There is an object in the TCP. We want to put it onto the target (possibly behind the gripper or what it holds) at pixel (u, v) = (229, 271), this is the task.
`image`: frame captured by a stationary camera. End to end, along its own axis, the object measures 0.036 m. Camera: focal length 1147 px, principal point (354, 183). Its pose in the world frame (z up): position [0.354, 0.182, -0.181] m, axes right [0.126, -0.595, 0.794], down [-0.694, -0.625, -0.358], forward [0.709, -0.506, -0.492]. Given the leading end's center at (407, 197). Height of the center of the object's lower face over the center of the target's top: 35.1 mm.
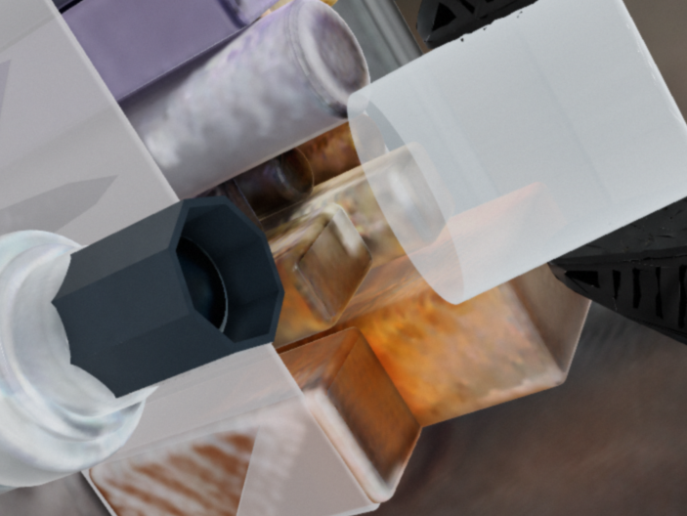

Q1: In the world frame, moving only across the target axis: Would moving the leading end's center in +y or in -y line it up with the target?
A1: -y
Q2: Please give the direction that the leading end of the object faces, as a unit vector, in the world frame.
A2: [-0.23, 0.10, -0.97]
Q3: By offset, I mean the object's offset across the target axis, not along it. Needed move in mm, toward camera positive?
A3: -4.5 mm
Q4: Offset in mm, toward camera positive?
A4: 4.5 mm
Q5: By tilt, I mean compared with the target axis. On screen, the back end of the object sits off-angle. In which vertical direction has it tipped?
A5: Up
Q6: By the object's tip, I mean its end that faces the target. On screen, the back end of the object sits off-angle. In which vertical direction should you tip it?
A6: Down
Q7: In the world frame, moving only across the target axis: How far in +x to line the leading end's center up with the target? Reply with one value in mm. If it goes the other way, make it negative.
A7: 3.8
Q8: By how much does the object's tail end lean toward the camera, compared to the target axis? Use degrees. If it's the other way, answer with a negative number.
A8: -14
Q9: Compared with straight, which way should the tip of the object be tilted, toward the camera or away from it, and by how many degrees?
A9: Away from the camera, 14°
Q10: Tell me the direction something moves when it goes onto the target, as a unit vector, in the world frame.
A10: [0.00, 0.00, -1.00]
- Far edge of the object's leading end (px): (430, 188)
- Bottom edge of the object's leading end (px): (460, 302)
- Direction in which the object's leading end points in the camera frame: [-0.86, 0.44, 0.26]
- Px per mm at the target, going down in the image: 6.6
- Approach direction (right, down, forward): [-0.79, 0.36, 0.49]
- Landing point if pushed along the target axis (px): (213, 280)
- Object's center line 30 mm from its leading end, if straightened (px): (612, 109)
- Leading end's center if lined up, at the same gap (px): (420, 189)
